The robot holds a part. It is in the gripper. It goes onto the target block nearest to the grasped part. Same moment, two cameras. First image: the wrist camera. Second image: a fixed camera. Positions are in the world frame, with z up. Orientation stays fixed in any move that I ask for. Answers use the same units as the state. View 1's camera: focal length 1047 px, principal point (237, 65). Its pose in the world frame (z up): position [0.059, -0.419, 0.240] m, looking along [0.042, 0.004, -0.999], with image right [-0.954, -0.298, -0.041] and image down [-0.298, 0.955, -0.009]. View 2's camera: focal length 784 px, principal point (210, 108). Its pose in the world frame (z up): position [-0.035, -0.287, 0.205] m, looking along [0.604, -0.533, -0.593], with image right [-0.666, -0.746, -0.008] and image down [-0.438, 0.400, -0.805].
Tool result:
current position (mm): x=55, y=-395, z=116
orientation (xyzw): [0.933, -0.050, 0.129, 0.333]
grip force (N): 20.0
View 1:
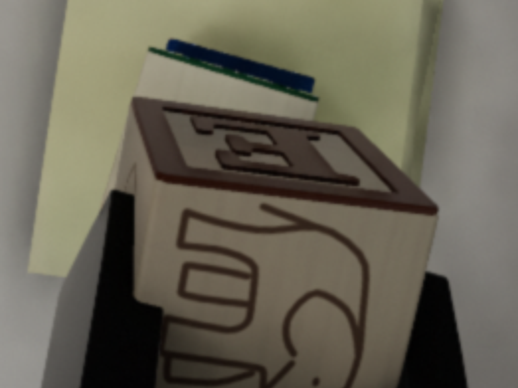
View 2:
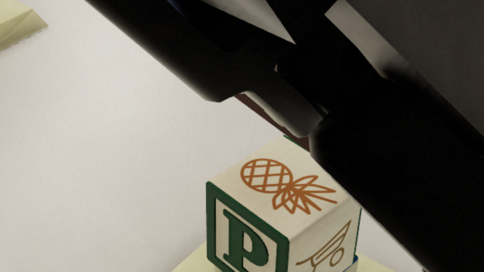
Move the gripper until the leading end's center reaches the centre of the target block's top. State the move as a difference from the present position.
x=6, y=-3, z=-37
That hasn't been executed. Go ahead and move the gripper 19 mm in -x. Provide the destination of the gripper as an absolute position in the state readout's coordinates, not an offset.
x=36, y=-395, z=116
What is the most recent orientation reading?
[0.933, -0.050, 0.129, 0.333]
